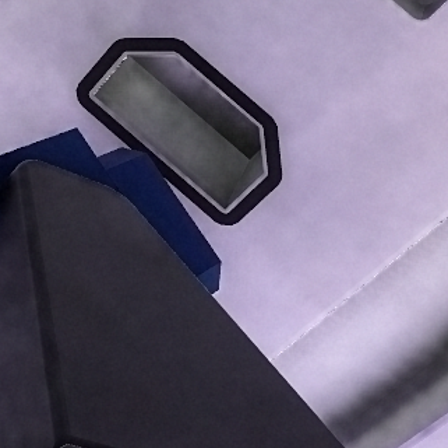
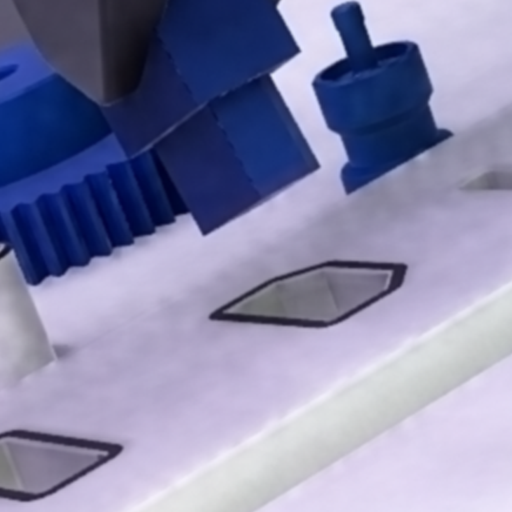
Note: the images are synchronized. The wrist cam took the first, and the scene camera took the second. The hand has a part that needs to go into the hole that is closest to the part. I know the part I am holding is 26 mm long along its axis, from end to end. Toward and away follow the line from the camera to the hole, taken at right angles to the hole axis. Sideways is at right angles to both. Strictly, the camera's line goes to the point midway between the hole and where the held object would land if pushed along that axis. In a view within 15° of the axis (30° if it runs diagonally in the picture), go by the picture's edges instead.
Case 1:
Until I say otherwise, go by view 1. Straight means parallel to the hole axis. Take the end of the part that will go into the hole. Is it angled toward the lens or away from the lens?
Away from the lens

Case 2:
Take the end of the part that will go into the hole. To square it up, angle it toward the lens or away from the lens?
Toward the lens

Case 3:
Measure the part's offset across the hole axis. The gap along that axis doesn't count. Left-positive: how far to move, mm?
2.9 mm

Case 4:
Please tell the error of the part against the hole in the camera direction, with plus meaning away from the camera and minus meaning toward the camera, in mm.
+4.9 mm

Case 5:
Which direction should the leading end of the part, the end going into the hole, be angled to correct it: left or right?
left

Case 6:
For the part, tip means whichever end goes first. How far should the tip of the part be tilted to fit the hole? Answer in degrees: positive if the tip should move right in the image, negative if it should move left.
-17°

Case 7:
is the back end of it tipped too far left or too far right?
left
